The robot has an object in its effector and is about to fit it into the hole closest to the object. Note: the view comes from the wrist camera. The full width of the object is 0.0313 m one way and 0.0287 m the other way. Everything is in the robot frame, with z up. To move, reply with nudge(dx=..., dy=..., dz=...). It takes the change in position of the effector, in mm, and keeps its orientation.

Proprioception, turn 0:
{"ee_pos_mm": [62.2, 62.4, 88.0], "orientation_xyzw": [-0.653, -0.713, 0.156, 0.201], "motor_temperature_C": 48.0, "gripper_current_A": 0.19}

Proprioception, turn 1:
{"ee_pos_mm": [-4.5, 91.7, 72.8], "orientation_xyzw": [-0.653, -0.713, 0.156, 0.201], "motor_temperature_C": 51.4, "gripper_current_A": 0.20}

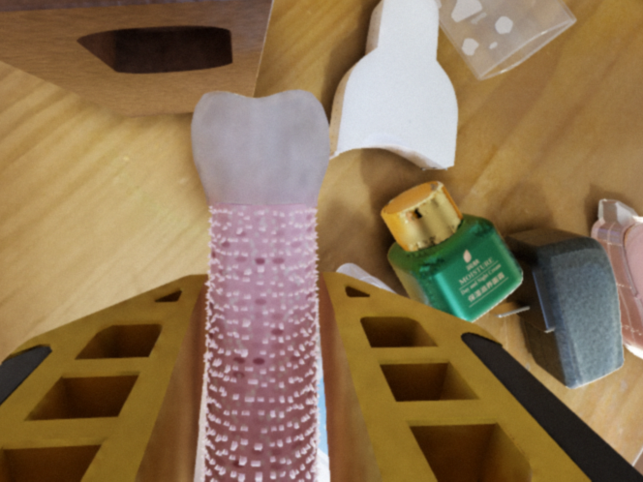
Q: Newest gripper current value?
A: 0.20 A
